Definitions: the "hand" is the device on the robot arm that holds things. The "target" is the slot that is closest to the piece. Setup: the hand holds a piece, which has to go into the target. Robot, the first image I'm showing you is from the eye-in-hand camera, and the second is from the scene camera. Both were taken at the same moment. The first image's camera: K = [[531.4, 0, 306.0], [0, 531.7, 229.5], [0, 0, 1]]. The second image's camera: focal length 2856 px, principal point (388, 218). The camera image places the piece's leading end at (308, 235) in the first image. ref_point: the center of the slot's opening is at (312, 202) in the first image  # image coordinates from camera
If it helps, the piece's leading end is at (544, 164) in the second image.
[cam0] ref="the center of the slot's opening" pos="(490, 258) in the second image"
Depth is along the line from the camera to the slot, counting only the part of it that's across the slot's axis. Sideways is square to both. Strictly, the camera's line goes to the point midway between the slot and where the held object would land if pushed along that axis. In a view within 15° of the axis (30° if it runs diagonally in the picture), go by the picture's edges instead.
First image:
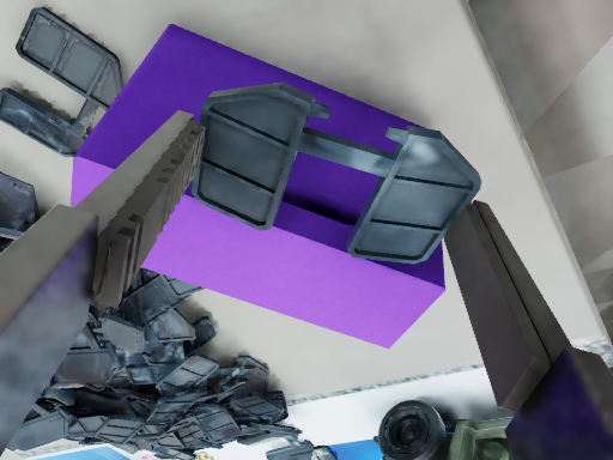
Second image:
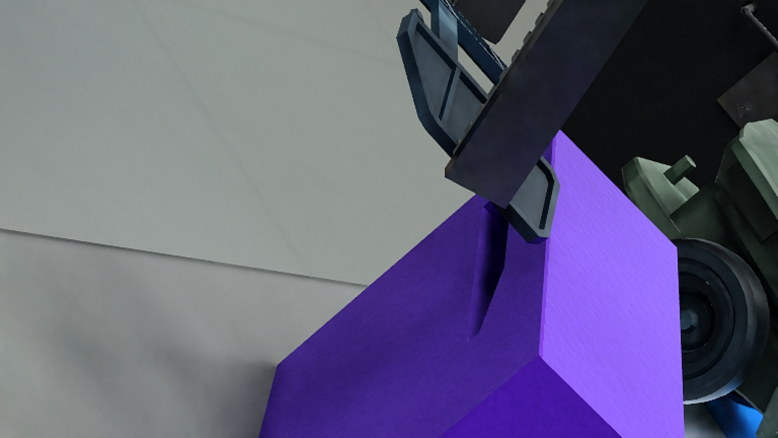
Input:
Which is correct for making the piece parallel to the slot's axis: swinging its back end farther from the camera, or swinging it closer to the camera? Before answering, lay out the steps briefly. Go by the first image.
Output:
If it were straight, the piece would be seen about 46° from end-on
It's seen about 40° from end-on
Its back end leans 46 - 40 = 6° closer to the camera, so its leading end points farther from the camera
Answer: Farther
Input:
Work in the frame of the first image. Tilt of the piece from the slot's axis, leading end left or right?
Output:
Right
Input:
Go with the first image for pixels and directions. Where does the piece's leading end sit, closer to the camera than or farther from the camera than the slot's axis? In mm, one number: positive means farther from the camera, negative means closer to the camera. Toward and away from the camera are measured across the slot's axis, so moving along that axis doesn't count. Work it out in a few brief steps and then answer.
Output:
The first image: leading end at (308, 235), slot at (312, 202)
The second image: leading end at (544, 164), slot at (490, 258)
Let g be the gap along the axis, d the offset away from the first image's camera, and s the offset to the right in the first image
s ≈ 3.4 mm
In the first image it looks -8.2 mm out along the axis: 0.75 g + 0.66 d - 0.01 s = -8.2
In the second image it looks -19.8 mm across the axis (down is positive): 0.86 d - 0.52 s = -19.8
Solving: g = 7.6 mm, d = -21.0 mm
Answer: -21.0
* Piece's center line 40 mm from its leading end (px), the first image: (356, 121)
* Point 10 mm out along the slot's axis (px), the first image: (325, 179)
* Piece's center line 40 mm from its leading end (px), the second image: (410, 13)
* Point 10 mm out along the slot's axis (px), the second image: (454, 222)
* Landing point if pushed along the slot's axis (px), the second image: (571, 191)
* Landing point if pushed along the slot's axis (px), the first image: (298, 252)
